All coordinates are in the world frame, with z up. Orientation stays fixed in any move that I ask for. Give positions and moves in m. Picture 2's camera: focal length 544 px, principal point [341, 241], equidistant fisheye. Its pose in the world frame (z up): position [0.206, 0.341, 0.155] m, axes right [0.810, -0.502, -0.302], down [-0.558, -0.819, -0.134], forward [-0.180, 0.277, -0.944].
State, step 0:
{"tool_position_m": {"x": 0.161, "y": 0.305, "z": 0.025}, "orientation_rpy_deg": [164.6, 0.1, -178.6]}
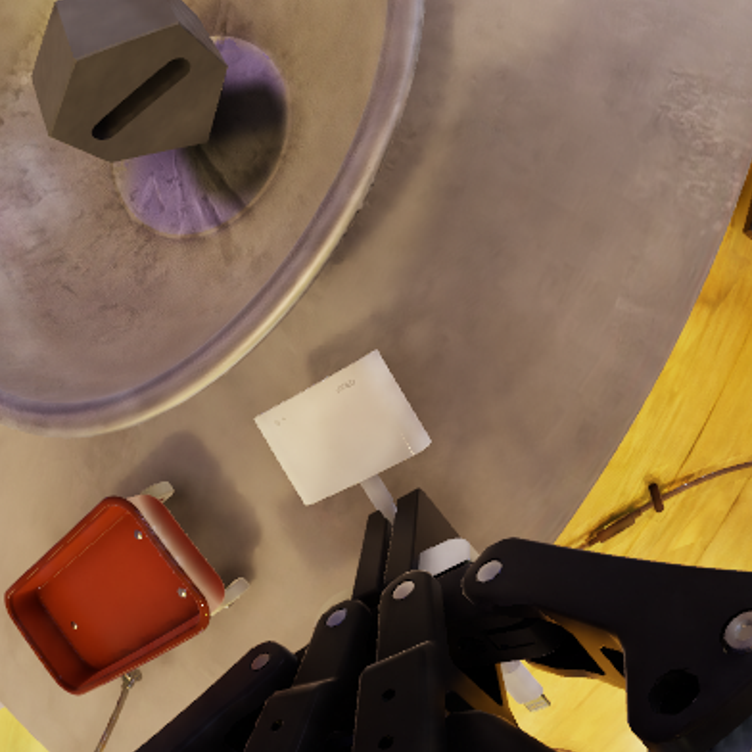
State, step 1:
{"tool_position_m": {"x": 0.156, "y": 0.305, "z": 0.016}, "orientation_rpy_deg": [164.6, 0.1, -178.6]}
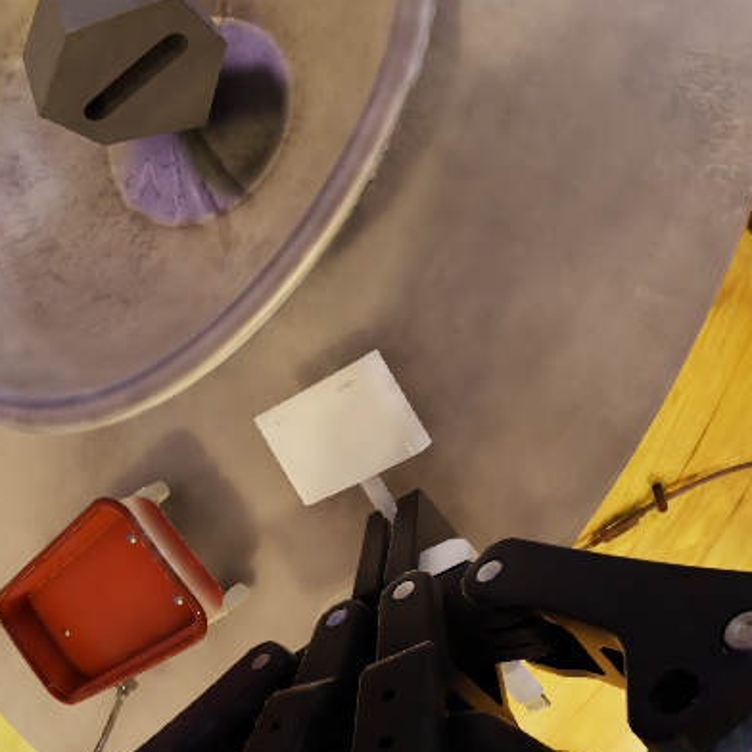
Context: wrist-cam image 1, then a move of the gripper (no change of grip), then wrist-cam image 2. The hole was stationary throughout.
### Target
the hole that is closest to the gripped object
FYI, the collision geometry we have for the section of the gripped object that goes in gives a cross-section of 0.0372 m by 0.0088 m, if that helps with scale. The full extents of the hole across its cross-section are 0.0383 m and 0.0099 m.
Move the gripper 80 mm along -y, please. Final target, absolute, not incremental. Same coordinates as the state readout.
{"x": 0.156, "y": 0.225, "z": 0.016}
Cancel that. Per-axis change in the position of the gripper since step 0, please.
{"x": -0.005, "y": 0.000, "z": -0.009}
